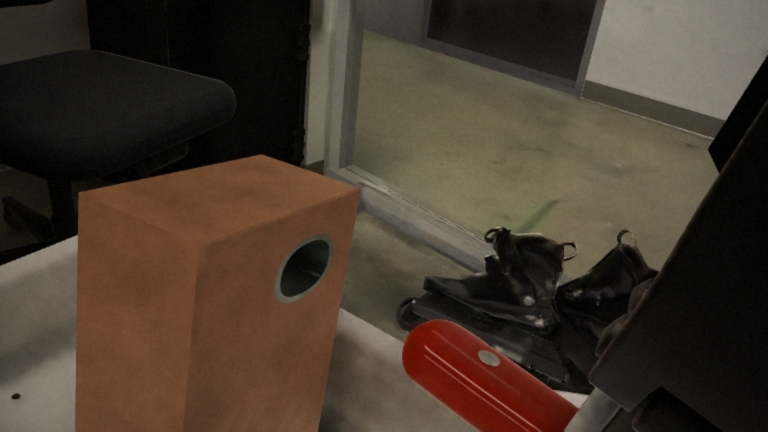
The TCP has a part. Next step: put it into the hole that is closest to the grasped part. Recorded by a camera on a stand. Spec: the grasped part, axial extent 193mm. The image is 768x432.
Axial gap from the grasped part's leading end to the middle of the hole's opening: 29.3 mm
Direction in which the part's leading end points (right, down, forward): [-0.75, -0.47, 0.46]
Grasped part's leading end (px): (411, 334)
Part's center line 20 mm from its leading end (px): (491, 391)
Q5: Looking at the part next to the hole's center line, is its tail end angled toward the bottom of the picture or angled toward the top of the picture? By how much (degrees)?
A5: 11° down
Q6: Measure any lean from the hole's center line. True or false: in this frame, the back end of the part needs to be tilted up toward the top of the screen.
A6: True
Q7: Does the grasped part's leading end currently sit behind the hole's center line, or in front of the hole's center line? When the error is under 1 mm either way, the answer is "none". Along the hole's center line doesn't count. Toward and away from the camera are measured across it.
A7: none
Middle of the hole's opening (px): (306, 267)
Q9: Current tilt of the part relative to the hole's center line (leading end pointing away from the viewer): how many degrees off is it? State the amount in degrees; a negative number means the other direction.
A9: 3
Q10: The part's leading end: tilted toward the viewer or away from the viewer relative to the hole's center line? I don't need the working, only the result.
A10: Away
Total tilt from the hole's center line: 12°
